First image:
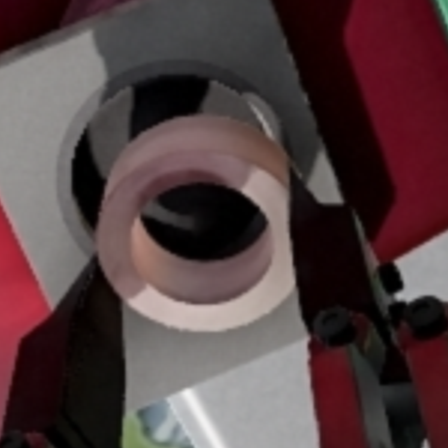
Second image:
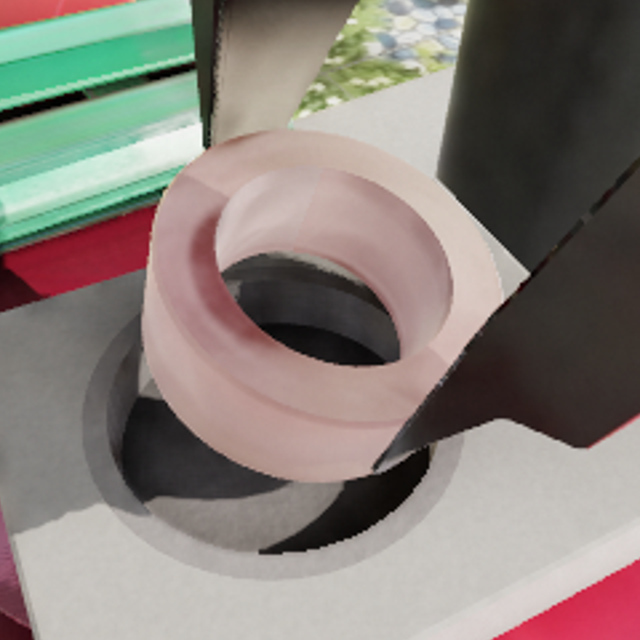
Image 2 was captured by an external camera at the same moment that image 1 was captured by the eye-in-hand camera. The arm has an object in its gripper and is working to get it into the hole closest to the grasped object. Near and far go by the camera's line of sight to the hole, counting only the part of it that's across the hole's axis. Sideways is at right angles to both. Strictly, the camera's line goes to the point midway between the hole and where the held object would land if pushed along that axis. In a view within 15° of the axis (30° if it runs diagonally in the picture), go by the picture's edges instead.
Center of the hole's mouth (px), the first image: [176, 179]
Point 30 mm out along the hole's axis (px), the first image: [194, 218]
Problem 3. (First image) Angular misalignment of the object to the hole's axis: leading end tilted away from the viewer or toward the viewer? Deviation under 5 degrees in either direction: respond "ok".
Toward
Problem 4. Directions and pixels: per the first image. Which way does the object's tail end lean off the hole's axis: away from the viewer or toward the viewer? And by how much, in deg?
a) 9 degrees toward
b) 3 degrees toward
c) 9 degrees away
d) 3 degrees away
c
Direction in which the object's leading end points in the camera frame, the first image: [0.03, -0.48, 0.88]
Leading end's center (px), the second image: [302, 335]
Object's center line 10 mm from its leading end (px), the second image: [322, 292]
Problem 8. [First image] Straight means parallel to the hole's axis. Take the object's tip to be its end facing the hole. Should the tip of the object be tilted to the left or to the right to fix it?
The tip should be tilted to the left.
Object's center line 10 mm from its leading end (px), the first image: [202, 228]
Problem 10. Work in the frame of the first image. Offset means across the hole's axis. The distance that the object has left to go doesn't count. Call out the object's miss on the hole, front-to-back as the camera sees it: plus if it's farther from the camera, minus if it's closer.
+5.8 mm
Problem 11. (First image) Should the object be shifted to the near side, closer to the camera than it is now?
Yes
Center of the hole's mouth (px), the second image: [275, 397]
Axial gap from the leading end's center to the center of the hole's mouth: 6.8 mm
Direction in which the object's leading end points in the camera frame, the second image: [-0.26, 0.48, 0.84]
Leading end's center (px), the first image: [204, 204]
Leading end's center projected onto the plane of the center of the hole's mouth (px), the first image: [199, 196]
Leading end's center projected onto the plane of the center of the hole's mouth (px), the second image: [301, 367]
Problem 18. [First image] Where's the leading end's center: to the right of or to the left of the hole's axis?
Right
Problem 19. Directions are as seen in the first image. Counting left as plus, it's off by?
-2.9 mm
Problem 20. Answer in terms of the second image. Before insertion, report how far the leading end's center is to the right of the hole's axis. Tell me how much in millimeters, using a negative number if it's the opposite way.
3.7
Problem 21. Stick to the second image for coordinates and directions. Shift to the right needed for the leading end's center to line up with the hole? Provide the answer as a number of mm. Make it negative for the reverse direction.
-3.7
